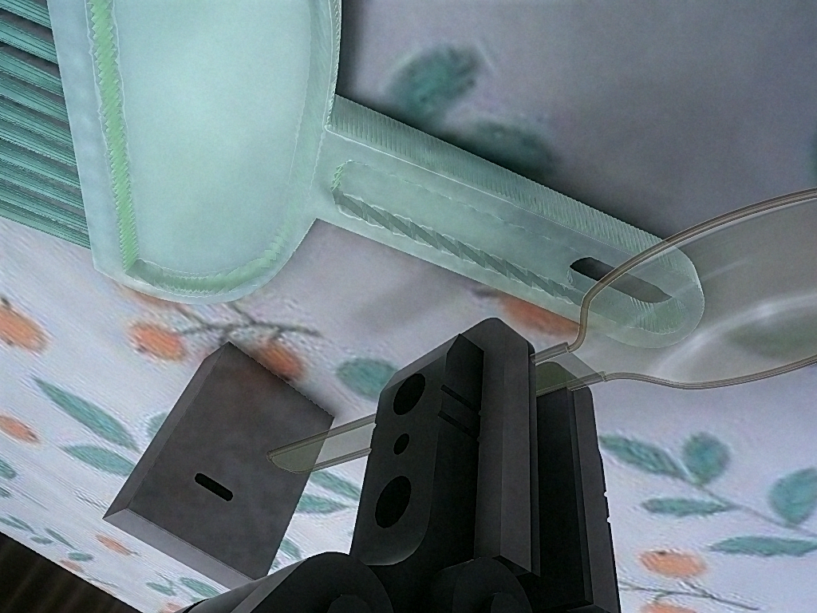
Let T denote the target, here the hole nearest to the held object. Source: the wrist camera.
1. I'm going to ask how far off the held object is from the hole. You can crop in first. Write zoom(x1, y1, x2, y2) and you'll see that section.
zoom(130, 360, 360, 590)
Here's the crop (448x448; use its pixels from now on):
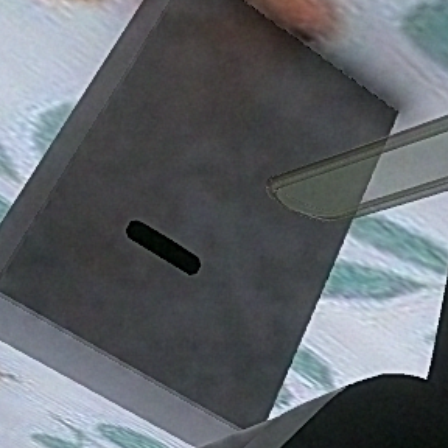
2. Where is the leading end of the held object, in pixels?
(288, 205)
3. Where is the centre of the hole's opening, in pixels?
(164, 247)
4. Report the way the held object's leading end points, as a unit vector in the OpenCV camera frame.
[-0.65, 0.35, 0.68]
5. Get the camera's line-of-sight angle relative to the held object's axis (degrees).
31°
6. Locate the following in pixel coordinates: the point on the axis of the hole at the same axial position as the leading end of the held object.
(275, 202)
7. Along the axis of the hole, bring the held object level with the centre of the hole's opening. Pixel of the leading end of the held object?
(176, 249)
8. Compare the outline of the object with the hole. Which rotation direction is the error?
Counterclockwise
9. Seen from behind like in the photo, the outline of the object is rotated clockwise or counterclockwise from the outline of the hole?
counterclockwise
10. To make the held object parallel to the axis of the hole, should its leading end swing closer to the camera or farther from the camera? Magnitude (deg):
0°
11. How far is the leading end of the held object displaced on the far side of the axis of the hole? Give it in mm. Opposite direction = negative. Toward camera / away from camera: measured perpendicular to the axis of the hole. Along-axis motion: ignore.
1.5
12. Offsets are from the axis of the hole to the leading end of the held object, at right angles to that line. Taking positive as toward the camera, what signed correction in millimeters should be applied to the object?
+1.5 mm
